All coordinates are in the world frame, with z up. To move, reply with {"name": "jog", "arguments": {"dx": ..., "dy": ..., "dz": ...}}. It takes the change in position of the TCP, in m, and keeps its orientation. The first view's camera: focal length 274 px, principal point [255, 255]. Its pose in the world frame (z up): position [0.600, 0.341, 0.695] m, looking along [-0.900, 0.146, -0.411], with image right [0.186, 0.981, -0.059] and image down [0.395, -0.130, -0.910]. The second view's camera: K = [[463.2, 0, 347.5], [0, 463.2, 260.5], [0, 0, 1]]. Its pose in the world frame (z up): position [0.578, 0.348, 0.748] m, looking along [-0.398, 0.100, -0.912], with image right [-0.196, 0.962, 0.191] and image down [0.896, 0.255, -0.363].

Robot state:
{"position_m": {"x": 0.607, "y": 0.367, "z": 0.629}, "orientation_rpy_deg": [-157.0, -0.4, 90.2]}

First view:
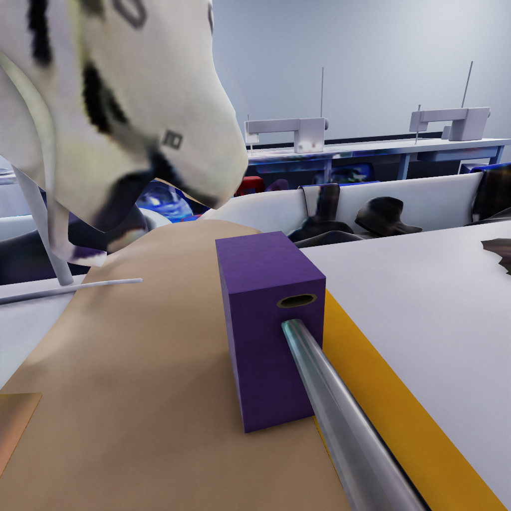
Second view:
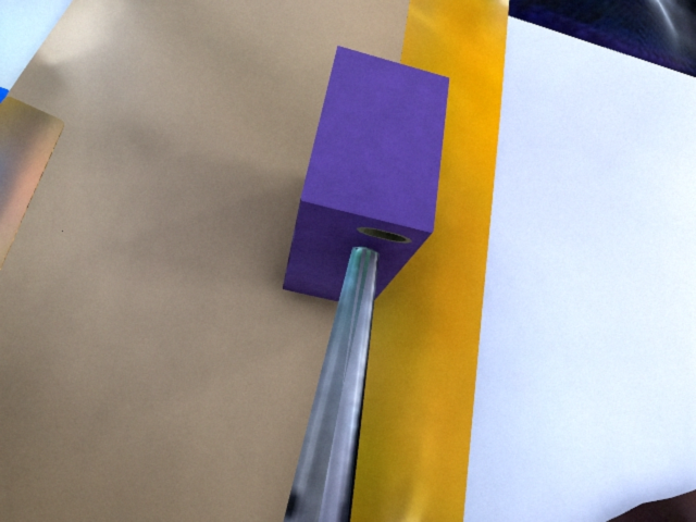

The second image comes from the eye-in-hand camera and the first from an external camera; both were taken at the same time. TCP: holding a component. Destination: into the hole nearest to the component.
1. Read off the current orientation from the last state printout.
[-157.0, -0.4, 90.2]
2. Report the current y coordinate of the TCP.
0.367 m
